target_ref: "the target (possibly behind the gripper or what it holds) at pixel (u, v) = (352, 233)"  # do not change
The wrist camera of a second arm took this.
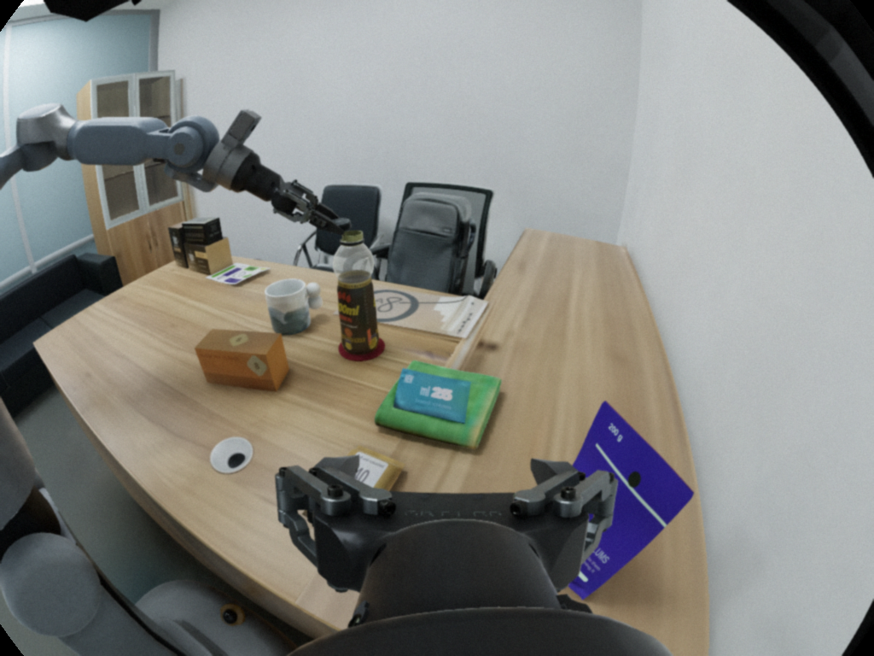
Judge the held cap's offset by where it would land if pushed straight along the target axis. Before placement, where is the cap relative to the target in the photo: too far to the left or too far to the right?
It's too far to the left.

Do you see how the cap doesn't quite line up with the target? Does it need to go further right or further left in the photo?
It needs to go further right.
